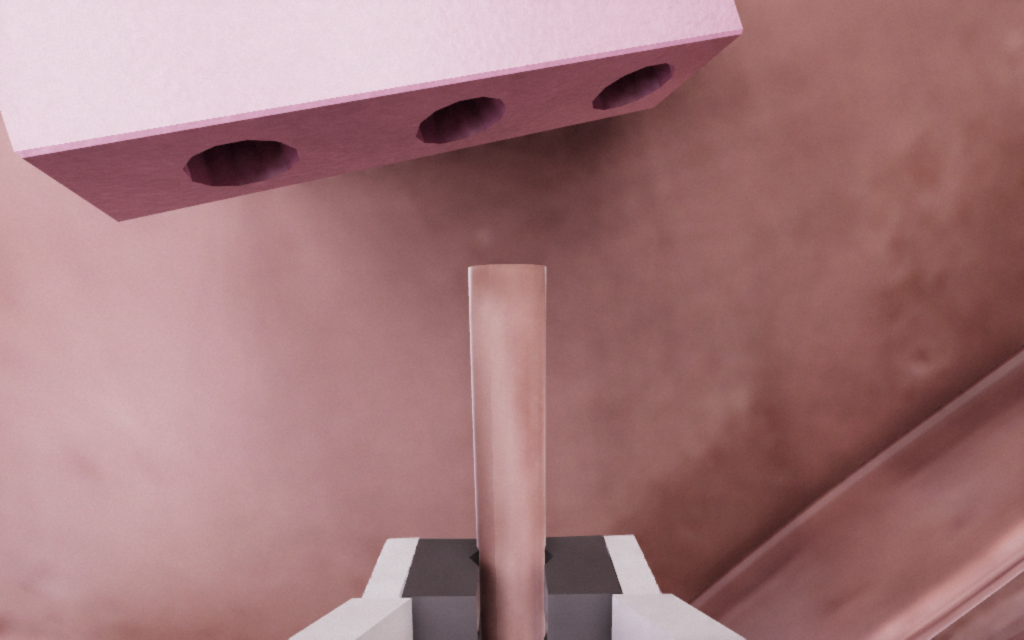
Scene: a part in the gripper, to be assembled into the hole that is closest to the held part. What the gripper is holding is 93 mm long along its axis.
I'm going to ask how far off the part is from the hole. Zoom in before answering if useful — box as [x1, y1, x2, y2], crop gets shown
[280, 40, 870, 630]
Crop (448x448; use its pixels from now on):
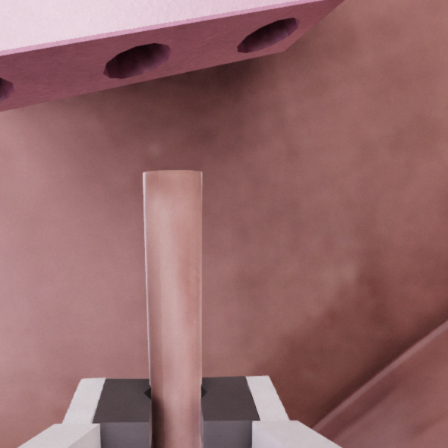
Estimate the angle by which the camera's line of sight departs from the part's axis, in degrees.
86°
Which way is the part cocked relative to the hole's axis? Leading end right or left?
Right
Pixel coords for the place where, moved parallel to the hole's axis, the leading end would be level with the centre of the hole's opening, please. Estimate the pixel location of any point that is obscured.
(138, 68)
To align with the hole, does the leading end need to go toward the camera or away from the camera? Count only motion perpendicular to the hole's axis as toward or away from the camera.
Toward
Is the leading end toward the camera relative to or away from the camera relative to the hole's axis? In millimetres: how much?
Away, 3.3 mm
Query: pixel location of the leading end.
(172, 172)
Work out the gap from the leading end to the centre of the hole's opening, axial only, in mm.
21.7 mm
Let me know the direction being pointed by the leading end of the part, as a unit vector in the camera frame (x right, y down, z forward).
[-0.01, -1.00, -0.02]
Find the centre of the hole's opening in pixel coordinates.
(137, 62)
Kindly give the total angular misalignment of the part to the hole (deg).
17°
